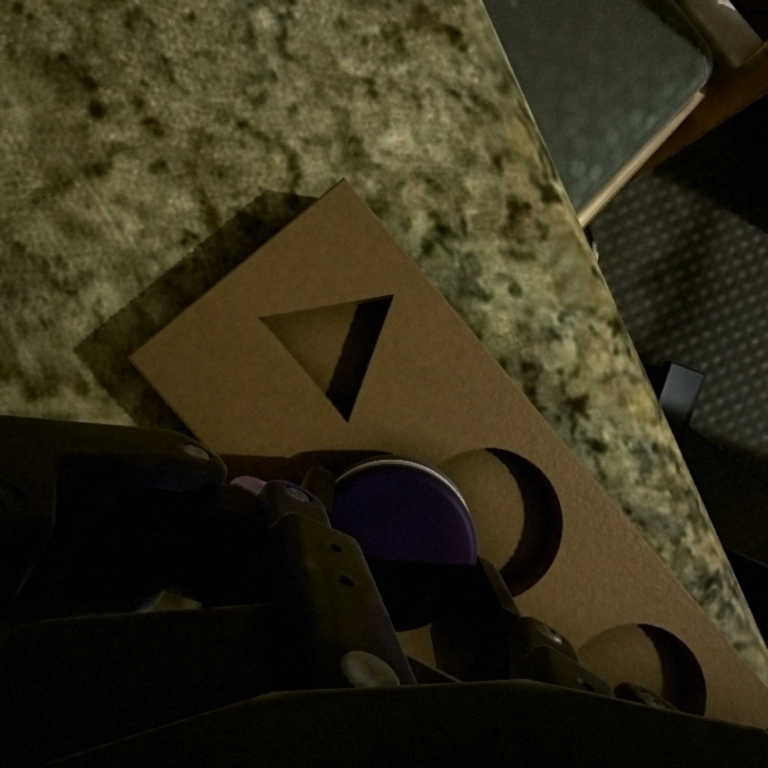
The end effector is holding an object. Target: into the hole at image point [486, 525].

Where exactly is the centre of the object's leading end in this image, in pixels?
(391, 532)

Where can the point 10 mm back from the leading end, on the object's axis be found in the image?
(391, 546)

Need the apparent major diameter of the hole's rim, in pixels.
156 px

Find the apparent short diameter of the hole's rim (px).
152 px

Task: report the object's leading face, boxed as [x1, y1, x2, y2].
[312, 454, 470, 607]

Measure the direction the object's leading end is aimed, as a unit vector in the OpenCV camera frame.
[0.01, -0.10, 0.99]

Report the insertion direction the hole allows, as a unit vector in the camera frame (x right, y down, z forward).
[-0.07, -0.01, 1.00]

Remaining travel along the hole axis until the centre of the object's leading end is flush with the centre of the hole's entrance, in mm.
3.5 mm

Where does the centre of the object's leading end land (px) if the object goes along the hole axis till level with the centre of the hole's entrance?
(390, 528)

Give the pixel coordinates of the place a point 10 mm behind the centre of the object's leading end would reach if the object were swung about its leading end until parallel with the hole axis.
(394, 542)

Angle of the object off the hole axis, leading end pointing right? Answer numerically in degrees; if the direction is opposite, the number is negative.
4

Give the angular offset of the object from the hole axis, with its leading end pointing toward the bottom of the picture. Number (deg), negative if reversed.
-5

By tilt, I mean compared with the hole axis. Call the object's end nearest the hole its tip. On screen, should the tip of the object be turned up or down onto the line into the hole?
down

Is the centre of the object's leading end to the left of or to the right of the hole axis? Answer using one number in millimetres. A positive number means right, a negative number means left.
-25.1

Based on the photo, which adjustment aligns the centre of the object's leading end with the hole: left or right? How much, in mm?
right, 25.1 mm
